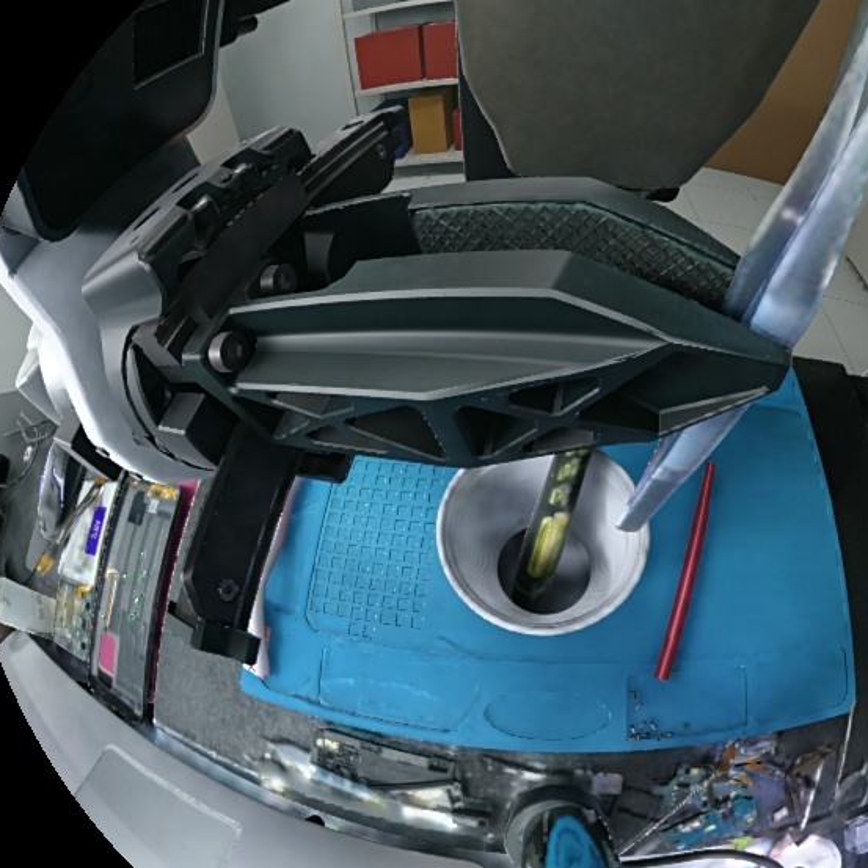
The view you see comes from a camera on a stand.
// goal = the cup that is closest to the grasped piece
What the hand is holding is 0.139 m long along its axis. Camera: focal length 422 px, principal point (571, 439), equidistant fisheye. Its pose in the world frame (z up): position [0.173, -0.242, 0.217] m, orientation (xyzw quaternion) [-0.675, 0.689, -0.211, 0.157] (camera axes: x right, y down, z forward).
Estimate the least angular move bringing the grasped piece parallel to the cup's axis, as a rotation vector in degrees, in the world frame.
[-1, 0, 0]

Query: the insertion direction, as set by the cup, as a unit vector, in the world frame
[0.00, 0.00, -1.00]

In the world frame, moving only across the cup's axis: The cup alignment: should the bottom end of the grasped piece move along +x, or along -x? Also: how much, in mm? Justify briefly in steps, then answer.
Move right ≈ -26.3 mm, along [-0.33, -0.94, 0.00]
Move to the far side ≈ -6.4 mm, along [0.94, -0.33, 0.00]
x: -26.3 × -0.33 + -6.4 × 0.94 = 2.7 mm
Answer: +x, 2.7 mm

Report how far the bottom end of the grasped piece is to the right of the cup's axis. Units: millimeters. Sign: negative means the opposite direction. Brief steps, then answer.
Bottom at (627, 530), cup at (543, 525)
Gap along the axis ≈ 1.6 mm
Pushed straight in, it lands at (626, 531)
Its miss has a component of 81.3 px right
Scale that way ≈ 3.09 px/mm
Offset = 81.3 / 3.09 = 26.3 mm
Answer: 26.3

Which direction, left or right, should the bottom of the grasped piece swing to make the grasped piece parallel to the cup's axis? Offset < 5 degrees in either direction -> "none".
none

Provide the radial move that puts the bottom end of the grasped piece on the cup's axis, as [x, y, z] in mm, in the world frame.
[2.7, 26.9, 0.0]
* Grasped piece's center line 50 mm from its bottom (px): (673, 459)
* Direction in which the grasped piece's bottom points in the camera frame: [-0.09, 0.50, 0.86]
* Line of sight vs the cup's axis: 19 degrees
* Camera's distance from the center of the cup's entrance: 13.7 cm
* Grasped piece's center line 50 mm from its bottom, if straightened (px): (669, 458)
